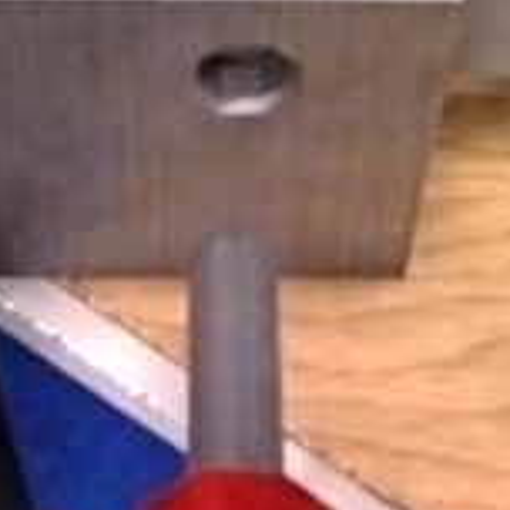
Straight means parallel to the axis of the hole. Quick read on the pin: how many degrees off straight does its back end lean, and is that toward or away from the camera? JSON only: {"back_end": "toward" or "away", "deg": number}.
{"back_end": "toward", "deg": 12}
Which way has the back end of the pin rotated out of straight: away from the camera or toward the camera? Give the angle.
Toward the camera, 12°
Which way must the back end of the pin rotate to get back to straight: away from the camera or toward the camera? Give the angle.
Away from the camera, 12°
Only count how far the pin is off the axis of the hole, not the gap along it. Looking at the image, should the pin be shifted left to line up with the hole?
No
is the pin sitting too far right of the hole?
no
